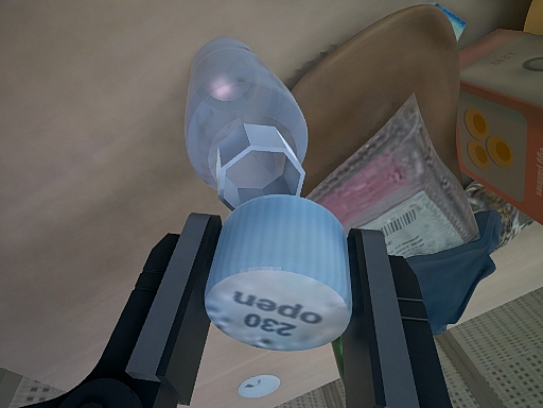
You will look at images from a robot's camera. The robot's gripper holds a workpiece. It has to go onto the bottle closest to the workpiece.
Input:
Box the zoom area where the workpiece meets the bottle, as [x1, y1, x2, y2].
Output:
[110, 90, 370, 350]
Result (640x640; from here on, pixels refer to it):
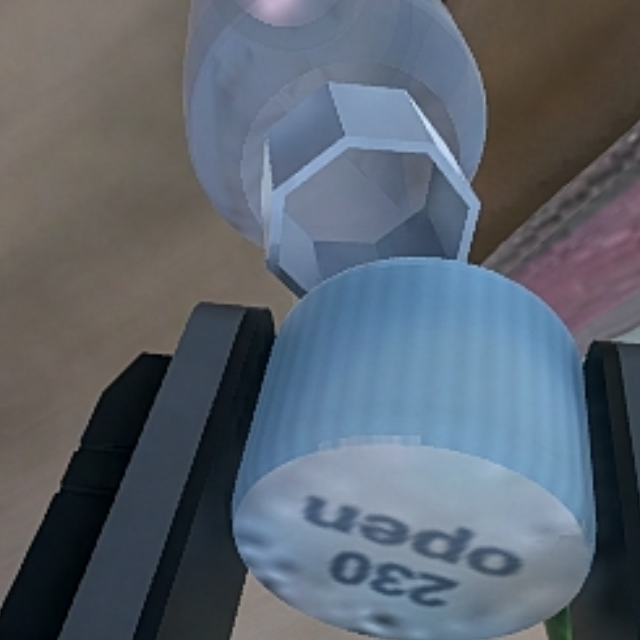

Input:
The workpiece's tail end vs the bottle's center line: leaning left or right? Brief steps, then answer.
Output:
Leading end at (425, 375)
20 mm back along its center line: (410, 535)
If it were straight, that would be at (474, 523)
The difference has a component of 65.4 px left
At about 11.13 px/mm, that's 65.4 / 11.13 = 5.9 mm
Its tail end leans asin(5.9 / 20) = 17° that way, so its leading end points right
Answer: left

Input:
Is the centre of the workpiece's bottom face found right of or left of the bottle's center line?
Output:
right

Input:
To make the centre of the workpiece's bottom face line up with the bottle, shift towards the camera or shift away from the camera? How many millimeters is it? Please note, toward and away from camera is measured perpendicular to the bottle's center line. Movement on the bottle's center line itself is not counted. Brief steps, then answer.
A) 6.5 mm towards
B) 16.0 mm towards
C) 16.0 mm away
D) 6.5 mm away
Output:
Leading end at (425, 375), bottle at (374, 235)
Gap along the axis ≈ 20.6 mm
Pushed straight on, it lands at (391, 273)
Its miss has a component of 41.1 px away from the camera
Scale that way ≈ 6.37 px/mm
Offset = 41.1 / 6.37 = 6.5 mm
Answer: A
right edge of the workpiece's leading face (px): (581, 358)
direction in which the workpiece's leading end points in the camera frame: [0.10, -0.62, 0.78]
